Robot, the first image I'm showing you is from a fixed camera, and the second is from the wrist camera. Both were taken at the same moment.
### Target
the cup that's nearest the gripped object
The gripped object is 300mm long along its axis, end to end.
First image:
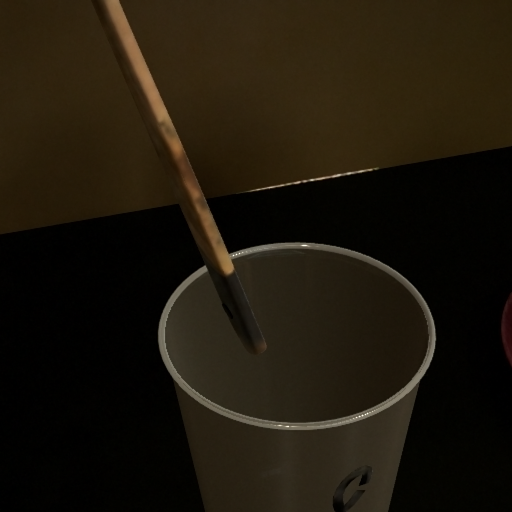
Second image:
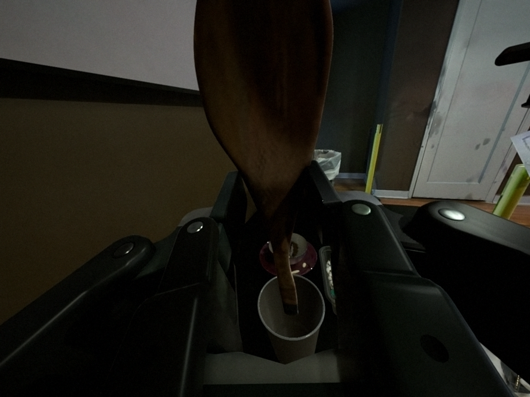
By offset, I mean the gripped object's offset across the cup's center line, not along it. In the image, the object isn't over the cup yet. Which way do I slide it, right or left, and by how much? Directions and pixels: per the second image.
Left, 1.6 mm
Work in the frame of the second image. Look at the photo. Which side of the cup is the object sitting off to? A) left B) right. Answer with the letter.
B
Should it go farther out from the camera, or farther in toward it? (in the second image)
Farther out from the camera, 19.0 mm.
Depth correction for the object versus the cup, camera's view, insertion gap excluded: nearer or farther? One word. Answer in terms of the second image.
farther
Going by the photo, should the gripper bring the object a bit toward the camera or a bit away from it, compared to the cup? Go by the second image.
A bit away from the camera, 19.0 mm.
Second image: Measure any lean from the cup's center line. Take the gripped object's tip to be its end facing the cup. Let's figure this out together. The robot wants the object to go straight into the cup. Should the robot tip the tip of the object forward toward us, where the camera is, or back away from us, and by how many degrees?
Forward toward us, 16 degrees.
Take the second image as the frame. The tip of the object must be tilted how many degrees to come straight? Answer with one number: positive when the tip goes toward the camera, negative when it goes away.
+16°
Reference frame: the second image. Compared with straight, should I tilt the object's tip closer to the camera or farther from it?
Closer to the camera.
